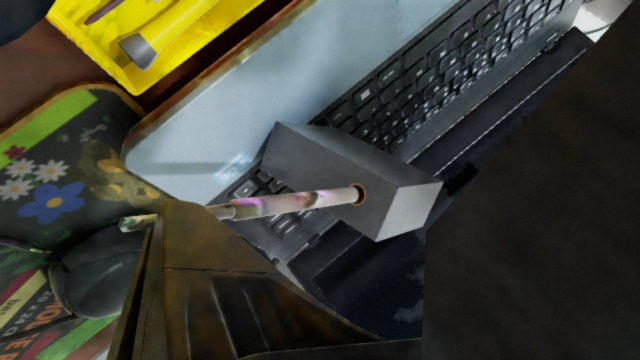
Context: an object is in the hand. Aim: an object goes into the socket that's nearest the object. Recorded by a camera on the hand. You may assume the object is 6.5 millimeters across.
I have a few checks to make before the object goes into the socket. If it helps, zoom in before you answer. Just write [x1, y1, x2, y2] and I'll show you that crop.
[310, 130, 420, 240]
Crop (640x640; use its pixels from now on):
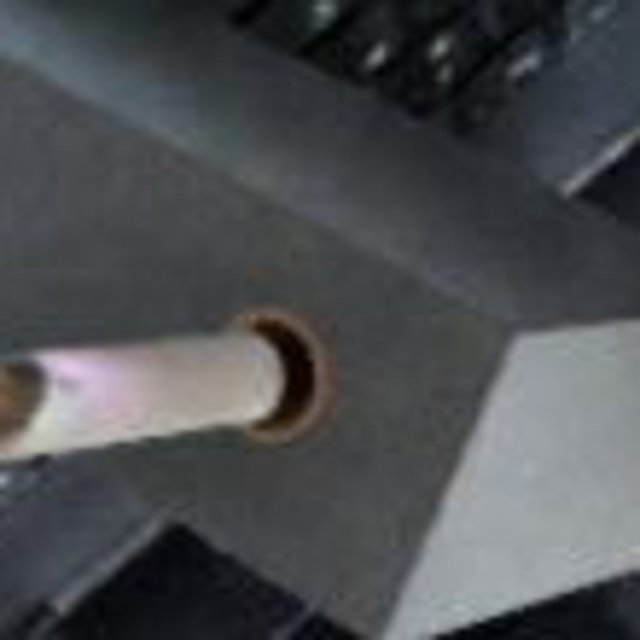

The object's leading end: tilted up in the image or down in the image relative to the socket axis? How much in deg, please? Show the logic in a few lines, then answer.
Leading end at (251, 375)
30 mm back along its center line: (19, 405)
If it were straight, that would be at (15, 407)
The difference has a component of 1.0 px up in the image
At about 15.63 px/mm, that's 1.0 / 15.63 = 0.1 mm
Its tail end leans asin(0.1 / 30) = 0° that way
So: 0°

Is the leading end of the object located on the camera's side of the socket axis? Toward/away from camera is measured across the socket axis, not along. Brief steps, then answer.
Leading end at (251, 375), socket at (266, 375)
Gap along the axis ≈ 12.1 mm
Pushed straight in, it lands at (330, 364)
Its miss has a component of 64.4 px towards the camera
Scale that way ≈ 11.22 px/mm
Offset = 64.4 / 11.22 = 5.7 mm
So: Yes

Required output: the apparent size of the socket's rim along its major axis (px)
111 px

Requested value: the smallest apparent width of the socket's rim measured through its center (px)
95 px

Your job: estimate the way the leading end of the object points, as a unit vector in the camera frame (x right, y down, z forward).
[0.55, -0.04, 0.83]

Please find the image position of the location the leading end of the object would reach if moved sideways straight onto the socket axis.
(186, 386)
